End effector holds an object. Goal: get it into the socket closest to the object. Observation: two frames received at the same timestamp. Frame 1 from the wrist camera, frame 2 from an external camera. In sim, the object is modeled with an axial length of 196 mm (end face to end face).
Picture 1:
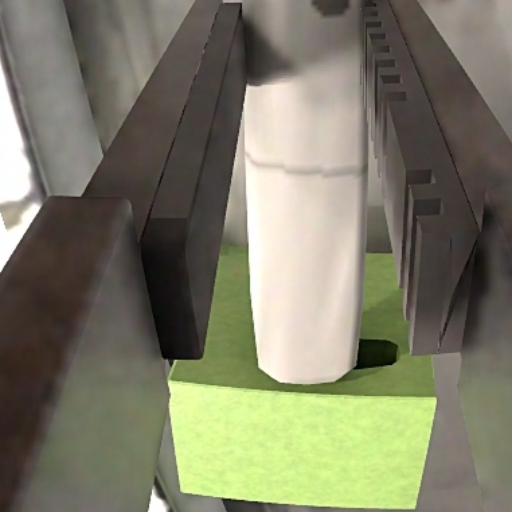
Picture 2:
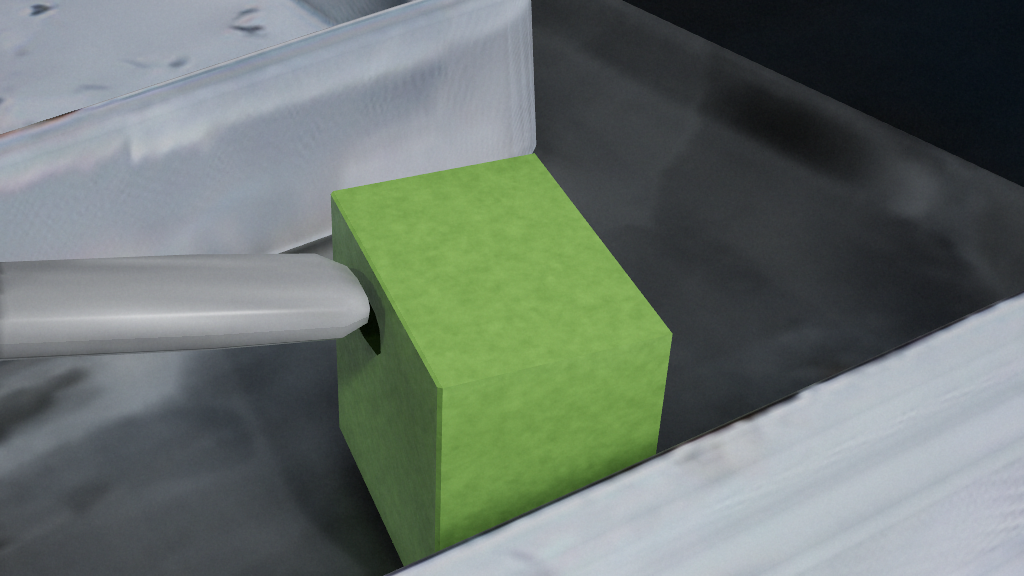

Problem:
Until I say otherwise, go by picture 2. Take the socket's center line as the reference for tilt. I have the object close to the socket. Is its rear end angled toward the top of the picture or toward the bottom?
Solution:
Top
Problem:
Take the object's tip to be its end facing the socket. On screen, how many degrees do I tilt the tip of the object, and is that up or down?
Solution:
9°, up
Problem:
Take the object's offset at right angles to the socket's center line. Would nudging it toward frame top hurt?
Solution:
Yes
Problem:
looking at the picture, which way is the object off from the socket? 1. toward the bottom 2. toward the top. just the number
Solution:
2
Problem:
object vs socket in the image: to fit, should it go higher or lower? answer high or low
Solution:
low
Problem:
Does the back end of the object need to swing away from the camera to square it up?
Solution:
Yes
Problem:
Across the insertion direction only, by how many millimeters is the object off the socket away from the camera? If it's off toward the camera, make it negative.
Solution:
-14.5 mm
